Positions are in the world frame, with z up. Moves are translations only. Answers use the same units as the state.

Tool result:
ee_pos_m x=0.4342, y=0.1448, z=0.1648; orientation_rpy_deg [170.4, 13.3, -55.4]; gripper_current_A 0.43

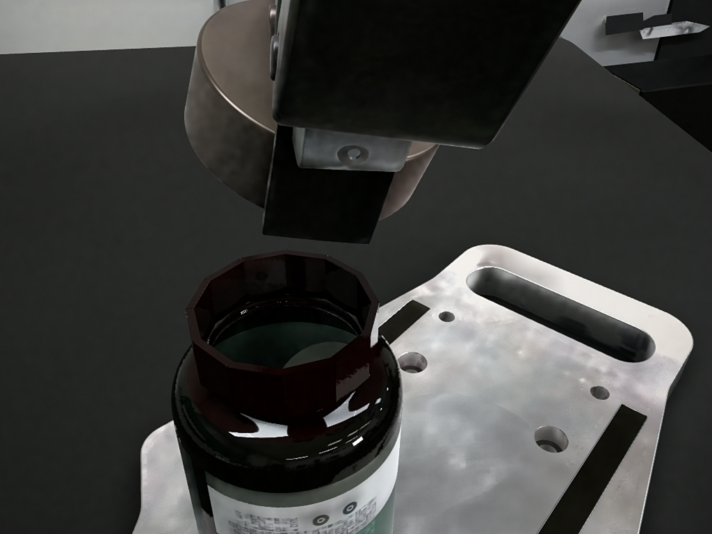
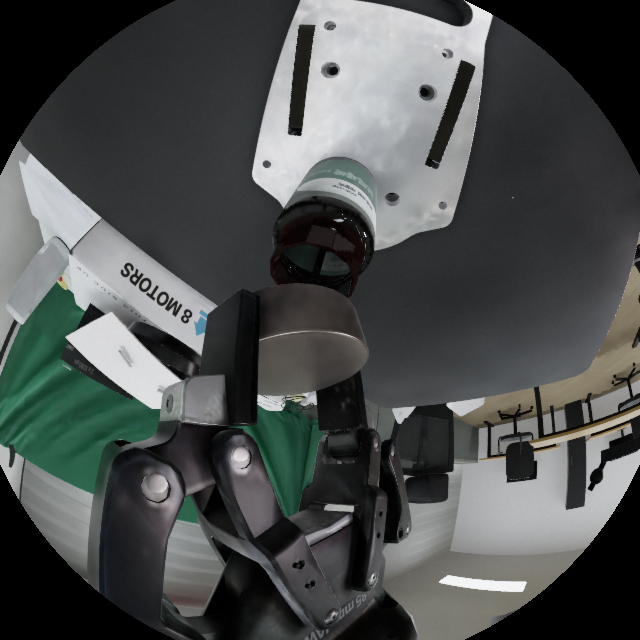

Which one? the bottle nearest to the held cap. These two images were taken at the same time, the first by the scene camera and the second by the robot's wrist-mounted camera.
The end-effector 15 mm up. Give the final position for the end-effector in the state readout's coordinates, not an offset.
x=0.4342, y=0.1448, z=0.1798
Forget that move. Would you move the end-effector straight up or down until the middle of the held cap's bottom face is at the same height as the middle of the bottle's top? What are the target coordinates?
x=0.4342, y=0.1448, z=0.1237
